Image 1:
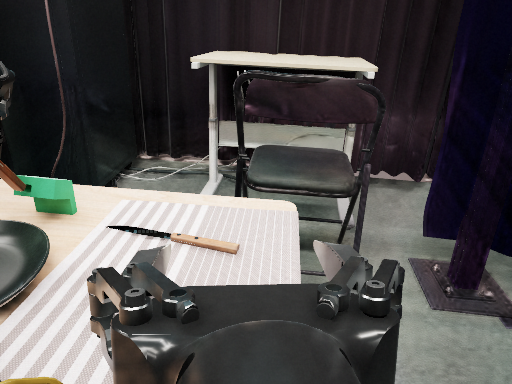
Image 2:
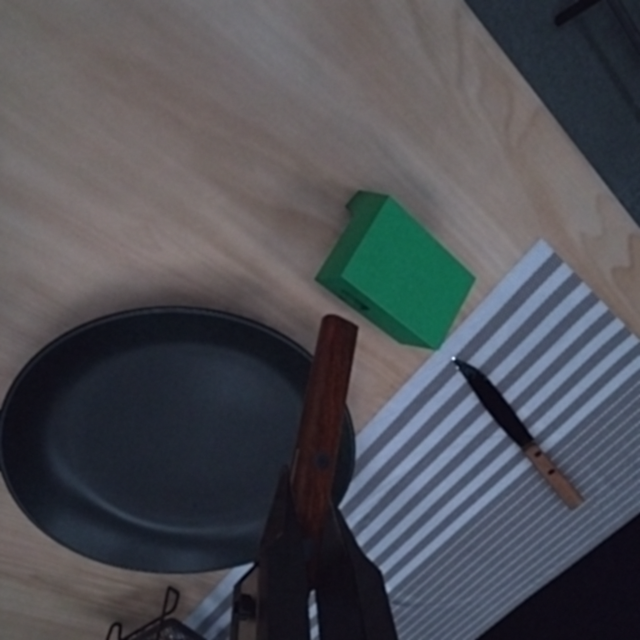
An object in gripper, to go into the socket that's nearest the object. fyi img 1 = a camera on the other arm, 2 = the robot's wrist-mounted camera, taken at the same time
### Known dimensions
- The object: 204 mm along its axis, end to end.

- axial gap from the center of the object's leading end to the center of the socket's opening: 12.0 mm
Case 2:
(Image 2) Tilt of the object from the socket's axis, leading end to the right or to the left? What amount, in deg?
left, 16.5 deg
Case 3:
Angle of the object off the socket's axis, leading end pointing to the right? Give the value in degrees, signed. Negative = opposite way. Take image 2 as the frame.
-16.5
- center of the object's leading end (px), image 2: (339,321)
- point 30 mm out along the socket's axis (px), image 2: (319,355)
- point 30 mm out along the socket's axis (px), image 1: (10,188)
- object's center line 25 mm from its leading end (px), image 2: (330,370)
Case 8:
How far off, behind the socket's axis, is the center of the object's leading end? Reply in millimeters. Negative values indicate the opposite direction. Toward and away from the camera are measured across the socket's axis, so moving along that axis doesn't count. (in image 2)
-0.5
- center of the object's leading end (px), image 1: (19,187)
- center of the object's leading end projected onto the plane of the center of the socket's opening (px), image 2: (352,299)
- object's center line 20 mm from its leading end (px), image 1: (12,180)
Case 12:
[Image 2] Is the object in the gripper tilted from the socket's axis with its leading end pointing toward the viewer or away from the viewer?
away
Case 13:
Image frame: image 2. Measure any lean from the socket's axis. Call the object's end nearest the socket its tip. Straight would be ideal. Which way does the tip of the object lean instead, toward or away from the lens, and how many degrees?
Away from the lens, 23.5°
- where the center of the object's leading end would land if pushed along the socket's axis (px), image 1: (25,187)
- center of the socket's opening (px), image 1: (25,188)
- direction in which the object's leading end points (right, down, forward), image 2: [0.18, -0.82, 0.55]
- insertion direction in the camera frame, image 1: [0.06, 0.00, 1.00]
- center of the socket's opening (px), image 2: (352,299)
